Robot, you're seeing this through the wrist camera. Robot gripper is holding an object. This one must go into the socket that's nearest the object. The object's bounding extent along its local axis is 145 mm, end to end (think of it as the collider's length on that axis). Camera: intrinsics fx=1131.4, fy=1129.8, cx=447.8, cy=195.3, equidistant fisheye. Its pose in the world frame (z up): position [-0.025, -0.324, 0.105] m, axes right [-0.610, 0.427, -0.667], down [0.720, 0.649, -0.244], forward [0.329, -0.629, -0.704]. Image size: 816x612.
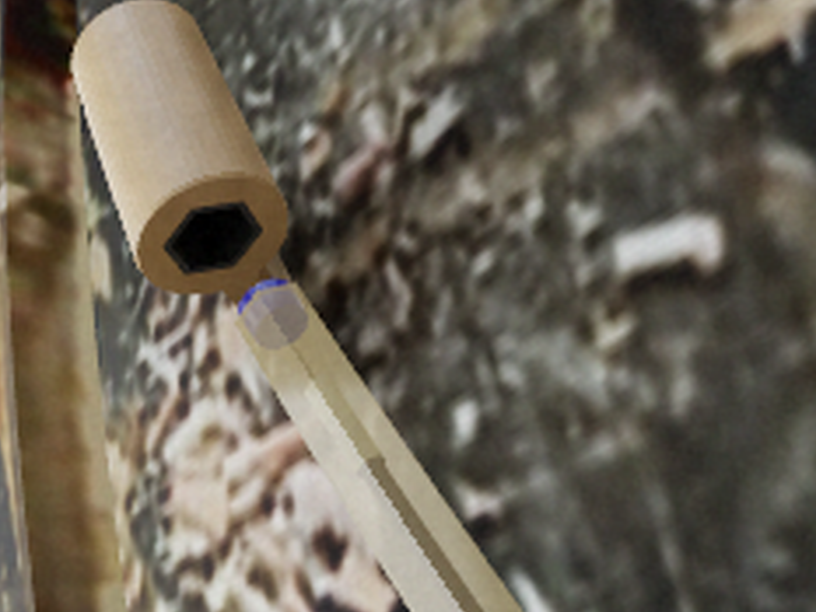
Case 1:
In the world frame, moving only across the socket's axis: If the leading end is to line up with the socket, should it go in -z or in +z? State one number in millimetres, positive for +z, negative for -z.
-3.3
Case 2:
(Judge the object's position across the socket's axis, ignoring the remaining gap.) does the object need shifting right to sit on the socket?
no
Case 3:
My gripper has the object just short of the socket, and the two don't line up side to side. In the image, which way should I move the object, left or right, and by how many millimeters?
Left, 2.2 mm
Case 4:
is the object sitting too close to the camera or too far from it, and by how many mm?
too close to the camera, 6.0 mm
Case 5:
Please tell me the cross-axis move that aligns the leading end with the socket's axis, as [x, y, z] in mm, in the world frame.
[5.5, 0.0, -3.3]
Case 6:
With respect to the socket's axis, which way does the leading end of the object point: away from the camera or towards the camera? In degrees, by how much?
Away, 3.9°
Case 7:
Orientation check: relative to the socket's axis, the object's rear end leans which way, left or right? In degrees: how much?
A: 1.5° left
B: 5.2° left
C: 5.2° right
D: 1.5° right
C
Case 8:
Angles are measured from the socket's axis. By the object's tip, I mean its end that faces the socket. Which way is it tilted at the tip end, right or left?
left
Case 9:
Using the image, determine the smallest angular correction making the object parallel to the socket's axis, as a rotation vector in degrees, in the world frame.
[0, 0, -6]
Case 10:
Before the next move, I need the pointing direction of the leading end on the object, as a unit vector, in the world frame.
[0.11, -0.99, 0.01]
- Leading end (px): [265, 300]
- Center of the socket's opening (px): [213, 238]
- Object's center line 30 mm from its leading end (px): [418, 539]
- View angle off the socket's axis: 47.2°
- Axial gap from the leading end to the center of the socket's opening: 15.5 mm
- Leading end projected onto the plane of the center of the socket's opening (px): [216, 193]
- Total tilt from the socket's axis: 6.5°
